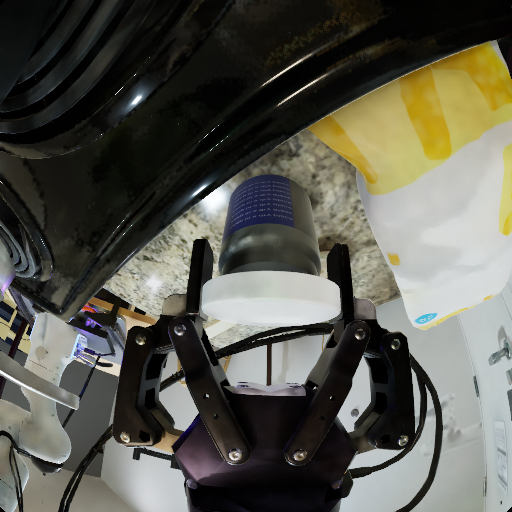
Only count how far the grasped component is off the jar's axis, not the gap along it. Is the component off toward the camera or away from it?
toward
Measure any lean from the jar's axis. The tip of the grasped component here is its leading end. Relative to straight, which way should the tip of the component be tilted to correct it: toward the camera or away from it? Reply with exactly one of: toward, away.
away
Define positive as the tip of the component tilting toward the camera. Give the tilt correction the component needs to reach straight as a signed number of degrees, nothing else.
-17
